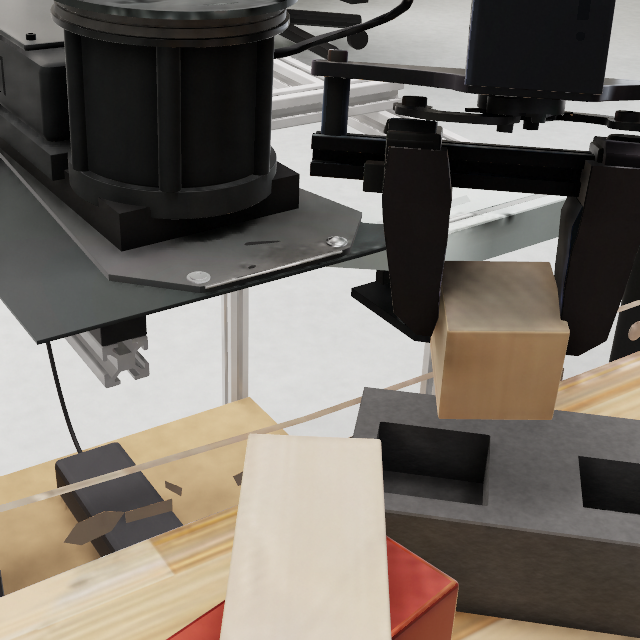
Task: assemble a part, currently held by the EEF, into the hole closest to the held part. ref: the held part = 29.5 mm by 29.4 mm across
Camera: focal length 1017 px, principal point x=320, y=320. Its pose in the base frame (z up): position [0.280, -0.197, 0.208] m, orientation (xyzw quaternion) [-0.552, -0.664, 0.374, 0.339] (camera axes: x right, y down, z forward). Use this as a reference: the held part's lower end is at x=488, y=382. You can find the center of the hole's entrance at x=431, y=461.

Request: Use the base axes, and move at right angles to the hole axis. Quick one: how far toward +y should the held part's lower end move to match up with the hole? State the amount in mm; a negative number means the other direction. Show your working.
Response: Move to the right ≈ -12.7 mm, along [0.03, 1.00, 0.00]
Move away from the viewer ≈ -3.4 mm, along [-1.00, 0.03, 0.00]
y: -12.7 × 1.0 + -3.4 × 0.03 = -12.8 mm
=> -12.8

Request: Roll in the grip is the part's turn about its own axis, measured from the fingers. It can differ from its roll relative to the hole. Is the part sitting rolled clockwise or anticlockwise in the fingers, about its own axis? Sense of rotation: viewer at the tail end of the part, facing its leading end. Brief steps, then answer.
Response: Across its leading end, its midline runs from x=433, y=381 to x=543, y=382
Square in the fingers, that would run from x=433, y=376 to x=544, y=387
So it's rolled about 8° anticlockwise
=> Anticlockwise

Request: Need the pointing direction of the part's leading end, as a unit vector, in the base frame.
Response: [-0.17, 0.01, -0.99]

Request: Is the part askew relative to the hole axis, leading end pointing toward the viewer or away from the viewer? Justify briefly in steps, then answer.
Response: If it were straight, the part would be seen about 58° from end-on
It's seen about 48° from end-on
Its tail end leans 58 - 48 = 10° toward the viewer, so its leading end points away from the viewer
=> Away

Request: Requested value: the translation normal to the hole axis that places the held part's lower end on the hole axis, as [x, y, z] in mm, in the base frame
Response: [3.0, -12.8, 0.0]

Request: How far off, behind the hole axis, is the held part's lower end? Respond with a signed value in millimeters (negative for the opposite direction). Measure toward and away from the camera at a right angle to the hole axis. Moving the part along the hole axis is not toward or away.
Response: 3.4

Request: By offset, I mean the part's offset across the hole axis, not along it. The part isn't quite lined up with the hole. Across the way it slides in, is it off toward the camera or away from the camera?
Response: away

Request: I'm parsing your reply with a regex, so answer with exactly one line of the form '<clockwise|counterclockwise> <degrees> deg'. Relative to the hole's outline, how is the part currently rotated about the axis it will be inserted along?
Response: counterclockwise 9 deg

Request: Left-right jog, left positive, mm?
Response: 12.7 mm

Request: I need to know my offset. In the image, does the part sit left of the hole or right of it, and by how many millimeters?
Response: Right of it, 12.7 mm

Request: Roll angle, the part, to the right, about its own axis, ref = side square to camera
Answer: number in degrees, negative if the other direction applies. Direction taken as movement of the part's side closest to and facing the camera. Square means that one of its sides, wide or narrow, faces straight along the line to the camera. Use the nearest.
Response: 12

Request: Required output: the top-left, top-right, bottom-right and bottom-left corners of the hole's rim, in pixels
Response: x=379, y=421, x=490, y=435, x=488, y=506, x=366, y=490

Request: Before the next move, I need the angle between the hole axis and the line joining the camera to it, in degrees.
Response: 53 degrees

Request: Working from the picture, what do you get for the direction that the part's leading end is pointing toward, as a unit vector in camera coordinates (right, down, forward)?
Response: [0.00, 0.78, 0.63]

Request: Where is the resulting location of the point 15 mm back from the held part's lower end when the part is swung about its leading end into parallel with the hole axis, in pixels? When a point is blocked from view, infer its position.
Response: x=495, y=333

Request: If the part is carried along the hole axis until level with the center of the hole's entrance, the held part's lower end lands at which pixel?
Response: x=477, y=460

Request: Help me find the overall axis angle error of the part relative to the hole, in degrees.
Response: 10 degrees
